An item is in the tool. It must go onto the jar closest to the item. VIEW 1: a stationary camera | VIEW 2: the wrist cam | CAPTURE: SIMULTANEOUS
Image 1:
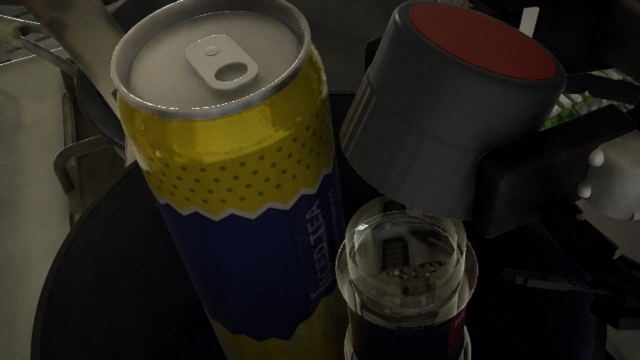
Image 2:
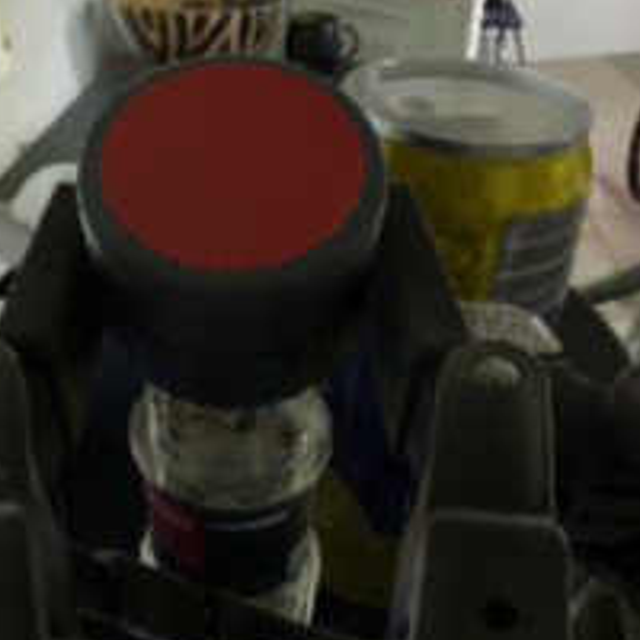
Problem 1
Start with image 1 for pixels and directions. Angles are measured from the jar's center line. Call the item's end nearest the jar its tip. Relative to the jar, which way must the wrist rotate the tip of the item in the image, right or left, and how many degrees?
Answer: Right, 22 degrees
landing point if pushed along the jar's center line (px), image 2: [232, 400]
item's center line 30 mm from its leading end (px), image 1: [475, 54]
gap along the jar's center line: 26.4 mm
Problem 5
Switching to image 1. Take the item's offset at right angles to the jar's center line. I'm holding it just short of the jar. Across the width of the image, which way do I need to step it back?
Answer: To the left.
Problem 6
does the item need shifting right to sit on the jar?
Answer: no
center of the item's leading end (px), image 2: [233, 285]
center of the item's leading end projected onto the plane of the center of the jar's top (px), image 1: [422, 227]
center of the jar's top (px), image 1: [405, 236]
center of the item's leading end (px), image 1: [423, 161]
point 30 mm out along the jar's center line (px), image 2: [233, 248]
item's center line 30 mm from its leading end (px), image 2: [231, 172]
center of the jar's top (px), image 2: [232, 379]
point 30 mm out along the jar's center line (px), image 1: [403, 160]
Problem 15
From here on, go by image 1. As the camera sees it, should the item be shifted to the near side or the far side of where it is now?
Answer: the near side
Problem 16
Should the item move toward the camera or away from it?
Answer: toward
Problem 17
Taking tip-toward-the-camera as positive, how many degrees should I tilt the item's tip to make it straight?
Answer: -14 degrees
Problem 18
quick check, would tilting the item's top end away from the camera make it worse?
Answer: yes
